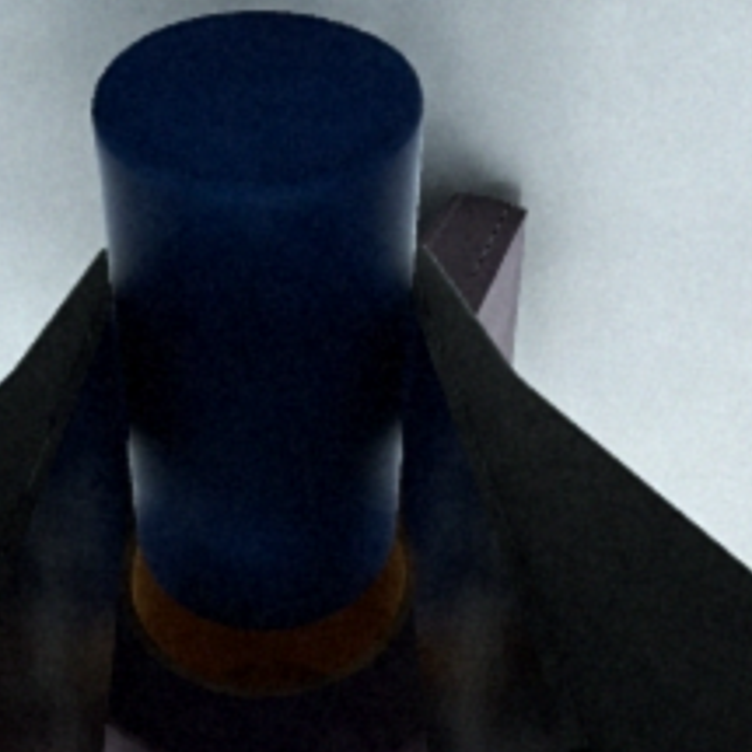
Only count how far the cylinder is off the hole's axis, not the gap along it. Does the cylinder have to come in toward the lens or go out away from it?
in

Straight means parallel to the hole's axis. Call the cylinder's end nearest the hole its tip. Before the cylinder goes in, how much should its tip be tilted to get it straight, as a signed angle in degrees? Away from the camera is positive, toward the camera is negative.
-4°
